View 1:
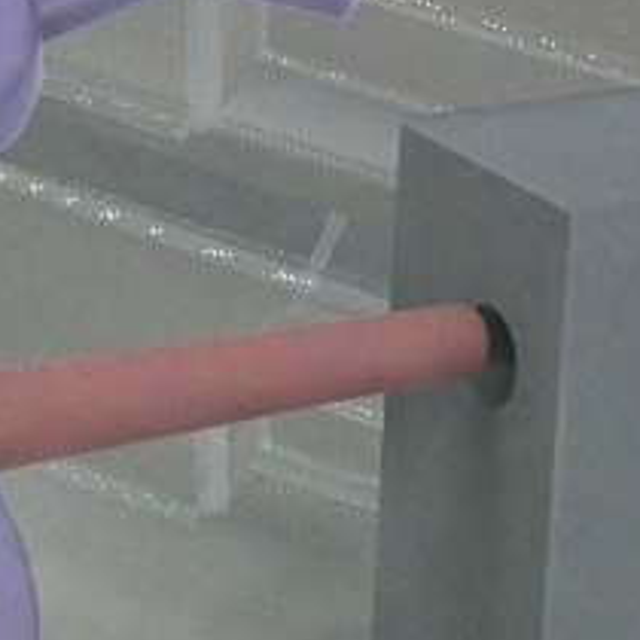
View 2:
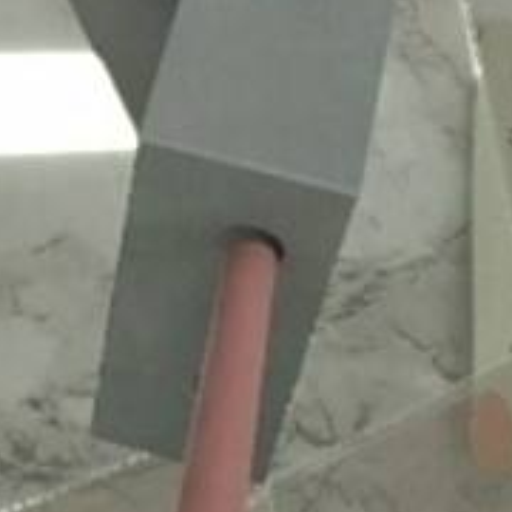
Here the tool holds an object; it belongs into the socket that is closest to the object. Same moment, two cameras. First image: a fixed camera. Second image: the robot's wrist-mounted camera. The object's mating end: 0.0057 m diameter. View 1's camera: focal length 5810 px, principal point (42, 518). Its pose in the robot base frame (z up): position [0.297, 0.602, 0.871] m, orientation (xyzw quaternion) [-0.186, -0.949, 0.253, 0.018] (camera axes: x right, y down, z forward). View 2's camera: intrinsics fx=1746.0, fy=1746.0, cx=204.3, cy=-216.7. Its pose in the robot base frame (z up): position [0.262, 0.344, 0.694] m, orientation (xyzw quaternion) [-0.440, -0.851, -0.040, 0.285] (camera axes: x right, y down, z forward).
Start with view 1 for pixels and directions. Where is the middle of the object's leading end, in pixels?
(474, 337)

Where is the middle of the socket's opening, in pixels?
(488, 356)

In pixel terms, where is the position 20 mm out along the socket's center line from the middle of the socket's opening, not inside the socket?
(218, 398)

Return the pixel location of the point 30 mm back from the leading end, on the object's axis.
(76, 405)

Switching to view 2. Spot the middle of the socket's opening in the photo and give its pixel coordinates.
(250, 245)

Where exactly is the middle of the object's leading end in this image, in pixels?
(252, 249)

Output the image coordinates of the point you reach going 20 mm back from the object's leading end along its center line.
(220, 447)

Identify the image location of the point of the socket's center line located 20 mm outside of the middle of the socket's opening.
(205, 438)

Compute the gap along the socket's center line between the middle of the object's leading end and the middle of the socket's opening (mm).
1 mm

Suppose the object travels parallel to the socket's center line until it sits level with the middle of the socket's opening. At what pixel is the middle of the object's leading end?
(254, 237)

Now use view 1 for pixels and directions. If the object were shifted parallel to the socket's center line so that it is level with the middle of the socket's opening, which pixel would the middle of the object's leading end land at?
(491, 334)

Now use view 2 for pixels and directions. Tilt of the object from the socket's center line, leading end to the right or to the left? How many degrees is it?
Left, 3°

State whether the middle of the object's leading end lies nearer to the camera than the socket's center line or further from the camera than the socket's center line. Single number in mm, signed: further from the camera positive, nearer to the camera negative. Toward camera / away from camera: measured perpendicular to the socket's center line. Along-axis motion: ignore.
-2

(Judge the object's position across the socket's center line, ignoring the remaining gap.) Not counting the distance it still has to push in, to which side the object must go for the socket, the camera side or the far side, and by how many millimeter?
To the far side, 2 mm.

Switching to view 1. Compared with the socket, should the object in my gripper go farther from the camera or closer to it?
It should go farther from the camera.

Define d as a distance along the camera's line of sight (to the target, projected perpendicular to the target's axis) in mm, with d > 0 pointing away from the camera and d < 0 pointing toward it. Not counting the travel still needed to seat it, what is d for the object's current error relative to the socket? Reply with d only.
-1
